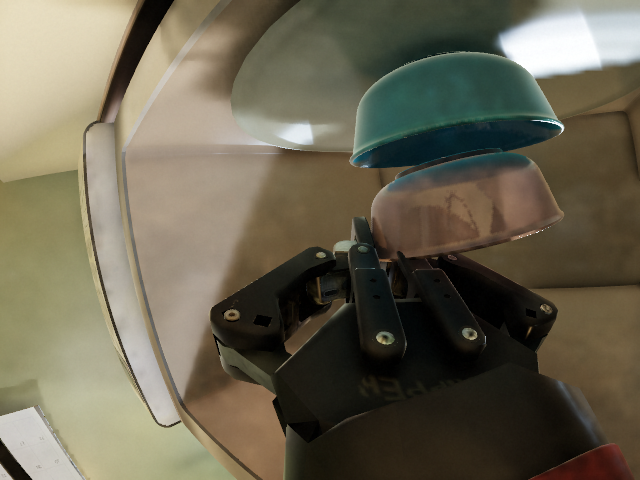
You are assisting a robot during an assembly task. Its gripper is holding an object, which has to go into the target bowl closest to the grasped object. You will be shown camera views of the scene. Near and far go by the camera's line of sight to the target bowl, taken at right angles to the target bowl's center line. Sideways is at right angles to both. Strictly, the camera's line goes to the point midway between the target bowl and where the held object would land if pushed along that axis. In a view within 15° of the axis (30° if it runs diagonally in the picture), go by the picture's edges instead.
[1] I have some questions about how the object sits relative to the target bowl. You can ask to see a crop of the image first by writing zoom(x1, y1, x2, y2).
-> zoom(260, 30, 640, 410)
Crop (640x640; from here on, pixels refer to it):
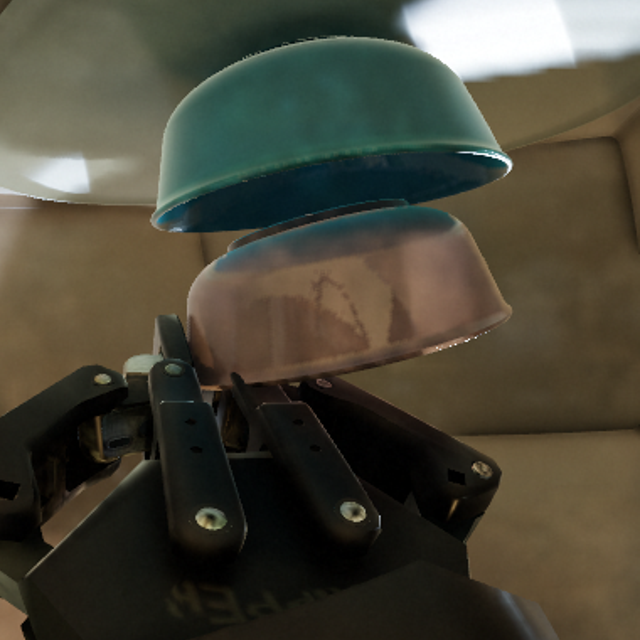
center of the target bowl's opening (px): (332, 198)
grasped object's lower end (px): (317, 225)
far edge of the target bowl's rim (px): (333, 217)
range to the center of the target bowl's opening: 16.3 cm
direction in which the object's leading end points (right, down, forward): [-0.24, -0.97, -0.03]
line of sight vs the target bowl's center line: 81.9°
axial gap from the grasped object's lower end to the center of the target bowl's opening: 6.3 mm
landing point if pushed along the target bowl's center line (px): (313, 207)
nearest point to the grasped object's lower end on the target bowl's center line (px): (336, 218)

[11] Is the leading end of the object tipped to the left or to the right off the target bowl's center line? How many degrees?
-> left, 5.3°

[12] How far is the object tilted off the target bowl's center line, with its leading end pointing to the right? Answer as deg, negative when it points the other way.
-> -5.3

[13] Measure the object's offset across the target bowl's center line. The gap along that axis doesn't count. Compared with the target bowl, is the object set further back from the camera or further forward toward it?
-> Further back

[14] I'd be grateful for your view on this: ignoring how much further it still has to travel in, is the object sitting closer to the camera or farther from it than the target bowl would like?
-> farther

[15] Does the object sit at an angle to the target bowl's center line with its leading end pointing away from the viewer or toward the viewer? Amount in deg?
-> away, 1.0°
